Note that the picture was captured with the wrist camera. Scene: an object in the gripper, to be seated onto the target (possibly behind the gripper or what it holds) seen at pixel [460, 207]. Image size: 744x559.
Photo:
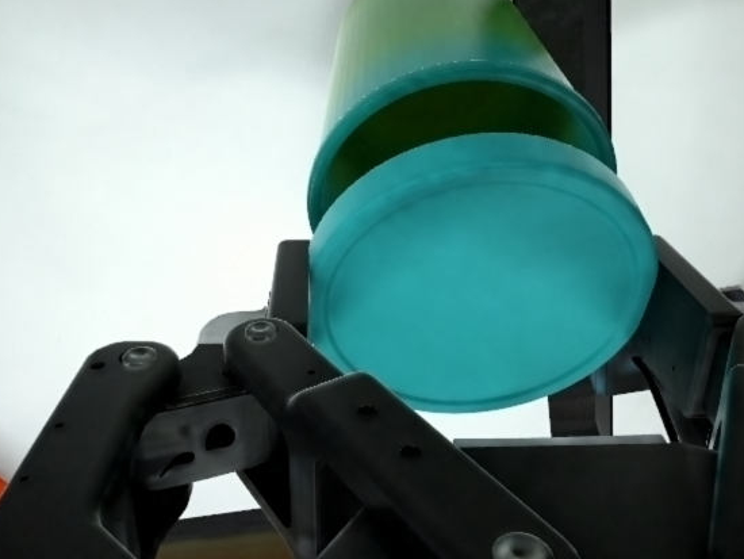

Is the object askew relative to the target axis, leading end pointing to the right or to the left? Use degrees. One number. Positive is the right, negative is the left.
-1

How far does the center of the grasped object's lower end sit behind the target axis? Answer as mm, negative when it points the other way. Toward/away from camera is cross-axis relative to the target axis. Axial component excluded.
10.6

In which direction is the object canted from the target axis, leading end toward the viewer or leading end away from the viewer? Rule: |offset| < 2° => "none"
none

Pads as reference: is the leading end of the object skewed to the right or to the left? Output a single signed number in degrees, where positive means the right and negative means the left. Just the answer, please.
0

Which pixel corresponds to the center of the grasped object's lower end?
(472, 275)

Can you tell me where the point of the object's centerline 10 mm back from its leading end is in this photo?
(479, 309)

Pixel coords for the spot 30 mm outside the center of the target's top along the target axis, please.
(482, 308)

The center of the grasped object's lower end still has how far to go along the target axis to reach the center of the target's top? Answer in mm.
10.5 mm

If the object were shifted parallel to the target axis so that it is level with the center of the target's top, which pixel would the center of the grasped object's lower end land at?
(465, 243)
